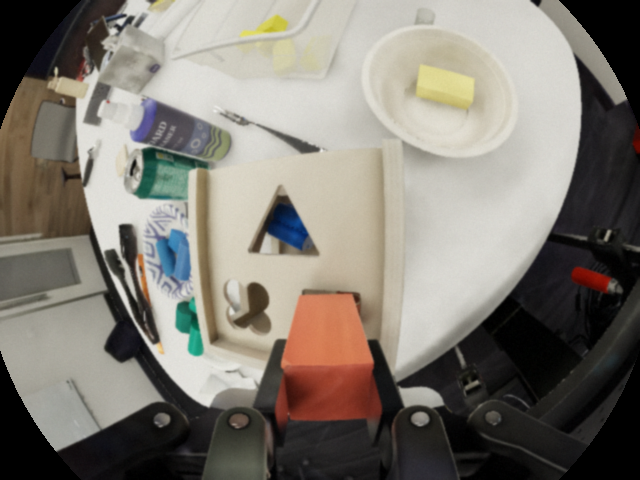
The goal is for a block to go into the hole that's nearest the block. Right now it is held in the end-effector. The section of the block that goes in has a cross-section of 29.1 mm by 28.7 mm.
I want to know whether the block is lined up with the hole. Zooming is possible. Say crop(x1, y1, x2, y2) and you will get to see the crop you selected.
crop(180, 280, 370, 470)
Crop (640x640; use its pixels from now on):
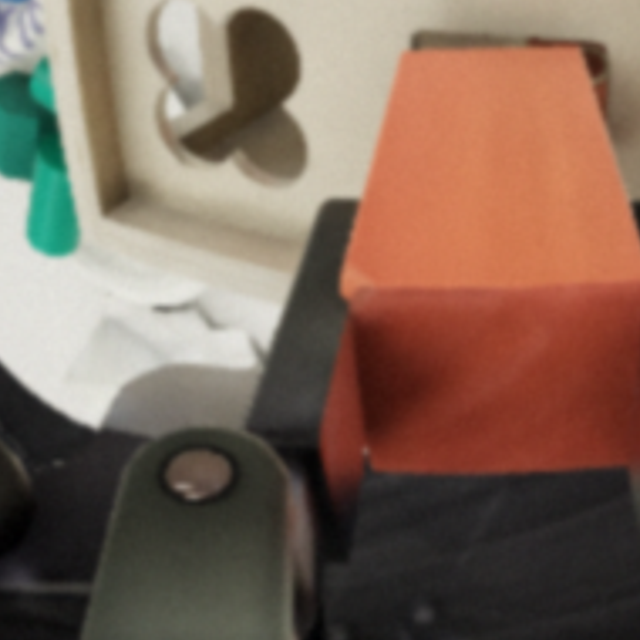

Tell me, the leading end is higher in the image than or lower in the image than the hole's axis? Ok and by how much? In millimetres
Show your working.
Leading end at (492, 126), hole at (507, 130)
Gap along the axis ≈ 7.8 mm
Pushed straight in, it lands at (505, 109)
Its miss has a component of 21.3 px up in the image
Scale that way ≈ 5.18 px/mm
Offset = 21.3 / 5.18 = 4.1 mm
Answer: Higher, 4.1 mm

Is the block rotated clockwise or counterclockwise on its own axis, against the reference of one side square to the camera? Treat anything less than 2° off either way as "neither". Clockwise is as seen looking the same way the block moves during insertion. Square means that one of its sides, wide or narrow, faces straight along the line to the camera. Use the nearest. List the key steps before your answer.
Across its leading end, its midline runs from (405, 128) to (579, 122)
Square to the camera, that would run from (405, 129) to (579, 122)
So it's rolled about 0°
Answer: neither

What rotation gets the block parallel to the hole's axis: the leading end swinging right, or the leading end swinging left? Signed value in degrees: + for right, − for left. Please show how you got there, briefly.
Leading end at (492, 126)
50 mm back along its center line: (500, 330)
If it were straight, that would be at (363, 294)
The difference has a component of 132.1 px right
At about 8.81 px/mm, that's 132.1 / 8.81 = 15.0 mm
Its back end leans asin(15.0 / 50) = 17° that way, so its leading end points left
Answer: 17

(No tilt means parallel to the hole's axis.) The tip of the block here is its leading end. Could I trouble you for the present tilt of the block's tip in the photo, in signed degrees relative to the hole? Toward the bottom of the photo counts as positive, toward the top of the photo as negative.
-4°

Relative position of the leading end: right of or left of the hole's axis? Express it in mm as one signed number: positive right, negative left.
-0.3

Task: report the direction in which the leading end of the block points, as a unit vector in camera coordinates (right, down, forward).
[0.01, -0.15, 0.99]

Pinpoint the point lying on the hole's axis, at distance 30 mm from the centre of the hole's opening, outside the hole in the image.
(450, 211)

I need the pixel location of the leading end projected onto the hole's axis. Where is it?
(494, 149)
